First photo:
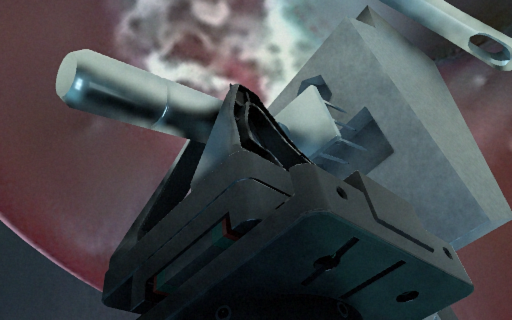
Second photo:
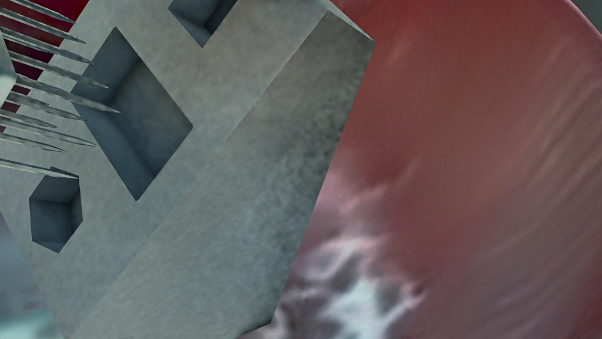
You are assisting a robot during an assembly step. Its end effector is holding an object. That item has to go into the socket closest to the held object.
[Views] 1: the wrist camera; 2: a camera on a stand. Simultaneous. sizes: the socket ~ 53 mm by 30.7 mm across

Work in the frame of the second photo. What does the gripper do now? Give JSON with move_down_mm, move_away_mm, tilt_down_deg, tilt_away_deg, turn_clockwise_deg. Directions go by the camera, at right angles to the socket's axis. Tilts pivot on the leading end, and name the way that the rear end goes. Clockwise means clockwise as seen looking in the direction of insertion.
{"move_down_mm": -0.1, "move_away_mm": 0.3, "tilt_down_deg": 2, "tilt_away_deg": -9, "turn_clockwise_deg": -1}
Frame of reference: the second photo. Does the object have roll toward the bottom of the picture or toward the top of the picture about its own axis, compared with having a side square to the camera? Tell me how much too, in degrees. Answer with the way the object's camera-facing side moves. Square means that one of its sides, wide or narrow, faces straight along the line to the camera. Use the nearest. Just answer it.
29° down
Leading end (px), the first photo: (322, 157)
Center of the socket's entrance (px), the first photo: (345, 158)
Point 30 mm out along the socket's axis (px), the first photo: (308, 155)
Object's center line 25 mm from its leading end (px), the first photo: (293, 147)
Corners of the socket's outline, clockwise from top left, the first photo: (304, 163), (365, 105), (394, 151), (326, 207)
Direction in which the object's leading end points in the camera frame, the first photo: [0.68, 0.18, 0.71]
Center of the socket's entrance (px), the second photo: (125, 110)
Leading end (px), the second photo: (76, 96)
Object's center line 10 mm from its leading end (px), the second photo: (44, 86)
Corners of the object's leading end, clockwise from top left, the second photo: (76, 21), (121, 112), (77, 180), (39, 83)
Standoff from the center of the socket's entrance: 19 mm
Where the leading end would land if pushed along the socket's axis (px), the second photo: (125, 110)
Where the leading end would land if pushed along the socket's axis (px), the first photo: (345, 158)
